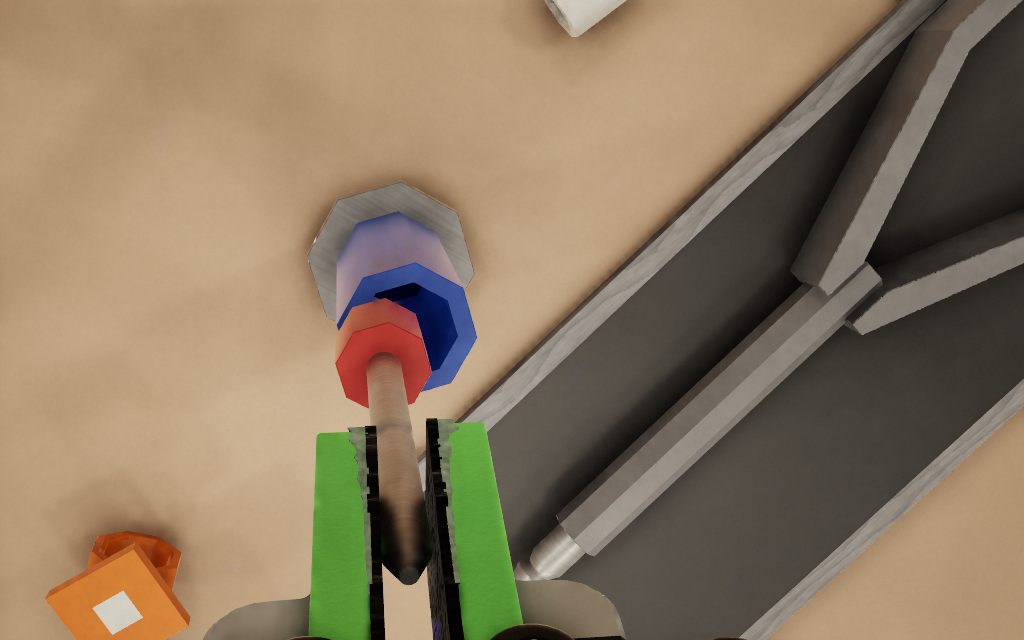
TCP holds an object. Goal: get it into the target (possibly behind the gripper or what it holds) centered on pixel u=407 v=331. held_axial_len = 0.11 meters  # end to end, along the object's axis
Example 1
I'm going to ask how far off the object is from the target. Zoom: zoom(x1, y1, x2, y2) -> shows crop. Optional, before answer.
zoom(220, 250, 460, 490)
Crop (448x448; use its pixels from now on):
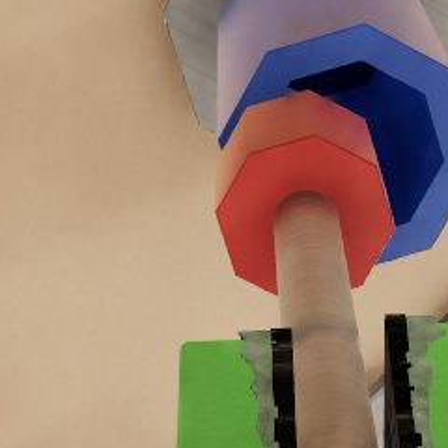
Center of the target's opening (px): (350, 152)
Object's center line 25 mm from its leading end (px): (307, 232)
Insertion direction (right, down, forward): [-0.15, -0.24, 0.96]
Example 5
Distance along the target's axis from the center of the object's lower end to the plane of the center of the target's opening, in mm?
Can't tell exactly from nearly end-on: about 0 to 20 mm. A side view would help.
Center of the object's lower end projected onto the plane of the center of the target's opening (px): (296, 146)
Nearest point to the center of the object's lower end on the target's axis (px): (356, 175)
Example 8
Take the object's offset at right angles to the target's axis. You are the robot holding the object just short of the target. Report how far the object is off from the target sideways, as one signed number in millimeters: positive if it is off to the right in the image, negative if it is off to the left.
-6.6 mm
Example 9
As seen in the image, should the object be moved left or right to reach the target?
Right
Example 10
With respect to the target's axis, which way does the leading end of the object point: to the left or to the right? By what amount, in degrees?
0 degrees
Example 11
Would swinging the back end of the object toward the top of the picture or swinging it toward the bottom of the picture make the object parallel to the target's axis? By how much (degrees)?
0 degrees
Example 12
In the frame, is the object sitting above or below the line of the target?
Above
